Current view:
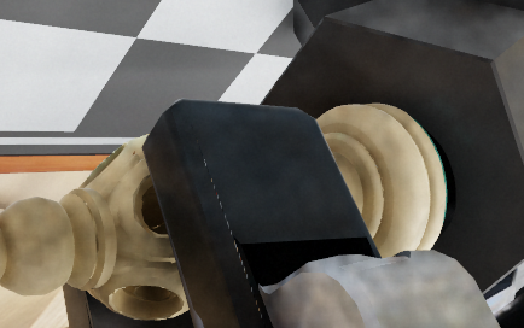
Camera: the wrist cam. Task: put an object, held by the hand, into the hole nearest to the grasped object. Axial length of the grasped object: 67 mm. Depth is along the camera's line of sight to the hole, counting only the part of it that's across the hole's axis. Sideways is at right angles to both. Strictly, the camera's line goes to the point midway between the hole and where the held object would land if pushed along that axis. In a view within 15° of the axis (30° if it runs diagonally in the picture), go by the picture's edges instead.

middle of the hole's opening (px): x=380, y=180
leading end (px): x=384, y=183
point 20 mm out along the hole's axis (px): x=326, y=228
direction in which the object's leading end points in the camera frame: [0.67, 0.00, 0.74]
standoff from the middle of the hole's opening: 6 mm
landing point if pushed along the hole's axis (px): x=397, y=171
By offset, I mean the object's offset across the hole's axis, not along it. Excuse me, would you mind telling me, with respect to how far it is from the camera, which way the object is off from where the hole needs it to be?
Too near the camera
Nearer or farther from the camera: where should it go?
farther
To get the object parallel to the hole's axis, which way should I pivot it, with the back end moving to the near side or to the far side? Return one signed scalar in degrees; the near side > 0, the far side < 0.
3
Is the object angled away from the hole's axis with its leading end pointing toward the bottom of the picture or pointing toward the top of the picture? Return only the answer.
down
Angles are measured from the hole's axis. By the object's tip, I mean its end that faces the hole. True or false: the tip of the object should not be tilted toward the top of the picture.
False
